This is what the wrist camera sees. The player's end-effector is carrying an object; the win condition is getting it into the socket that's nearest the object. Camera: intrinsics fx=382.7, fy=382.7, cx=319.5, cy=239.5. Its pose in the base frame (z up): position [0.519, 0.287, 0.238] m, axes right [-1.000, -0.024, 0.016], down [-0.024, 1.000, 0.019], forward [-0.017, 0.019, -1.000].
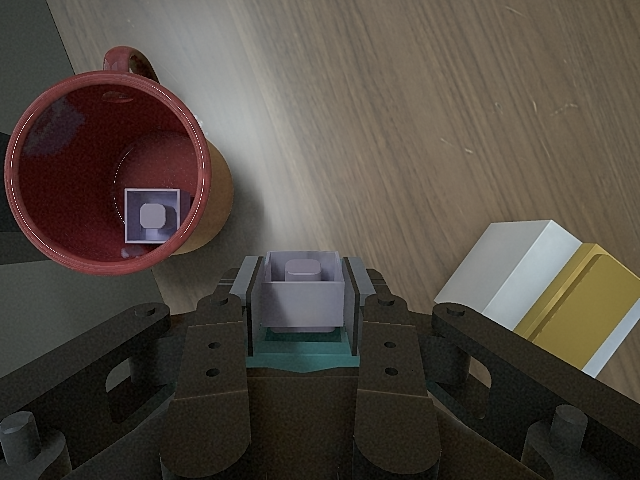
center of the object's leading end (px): (302, 315)
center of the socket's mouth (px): (303, 319)
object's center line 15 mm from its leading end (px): (303, 284)
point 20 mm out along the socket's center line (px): (303, 276)
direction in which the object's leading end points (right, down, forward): [-0.02, 0.94, 0.35]
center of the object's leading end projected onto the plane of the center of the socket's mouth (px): (302, 319)
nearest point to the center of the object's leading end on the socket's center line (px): (303, 315)

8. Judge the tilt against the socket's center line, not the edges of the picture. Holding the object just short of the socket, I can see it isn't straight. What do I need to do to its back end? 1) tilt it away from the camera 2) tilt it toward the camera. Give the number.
1

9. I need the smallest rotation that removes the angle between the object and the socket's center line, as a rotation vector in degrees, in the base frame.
[3, 0, 0]

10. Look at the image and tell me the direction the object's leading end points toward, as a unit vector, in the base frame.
[-0.01, 0.94, -0.33]

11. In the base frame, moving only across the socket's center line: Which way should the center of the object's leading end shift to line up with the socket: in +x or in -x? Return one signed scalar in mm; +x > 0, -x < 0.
-0.2

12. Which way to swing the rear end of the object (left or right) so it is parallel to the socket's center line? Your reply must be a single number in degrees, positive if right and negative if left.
0
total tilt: 3 deg
